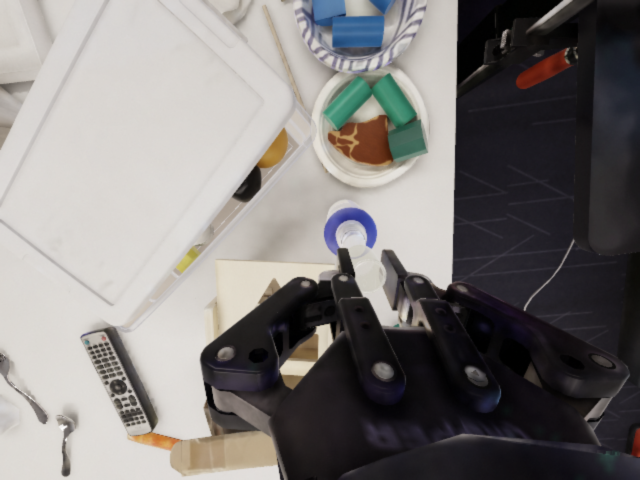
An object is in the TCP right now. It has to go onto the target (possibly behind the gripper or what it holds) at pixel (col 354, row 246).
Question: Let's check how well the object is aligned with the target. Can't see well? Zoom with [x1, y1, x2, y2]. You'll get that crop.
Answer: [300, 190, 400, 290]
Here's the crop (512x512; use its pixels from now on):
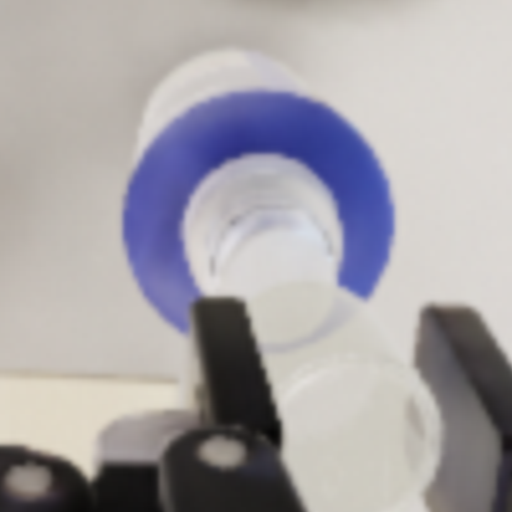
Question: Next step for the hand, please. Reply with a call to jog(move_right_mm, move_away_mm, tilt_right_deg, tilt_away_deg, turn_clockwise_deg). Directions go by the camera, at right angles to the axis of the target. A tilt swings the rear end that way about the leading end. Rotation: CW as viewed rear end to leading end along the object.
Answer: jog(0.0, -8.3, -3, -2, 0)
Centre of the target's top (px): (277, 287)
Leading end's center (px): (303, 362)
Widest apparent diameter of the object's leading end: 172 px
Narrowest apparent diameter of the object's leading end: 161 px
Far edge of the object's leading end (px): (329, 438)
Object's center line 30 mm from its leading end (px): (345, 438)
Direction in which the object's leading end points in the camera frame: [-0.02, -0.22, 0.97]
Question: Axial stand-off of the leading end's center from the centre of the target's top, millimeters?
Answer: Can't tell exactly when looking along the axis: about 5 to 26 mm. A look from the side would settle it.
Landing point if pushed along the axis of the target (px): (294, 338)
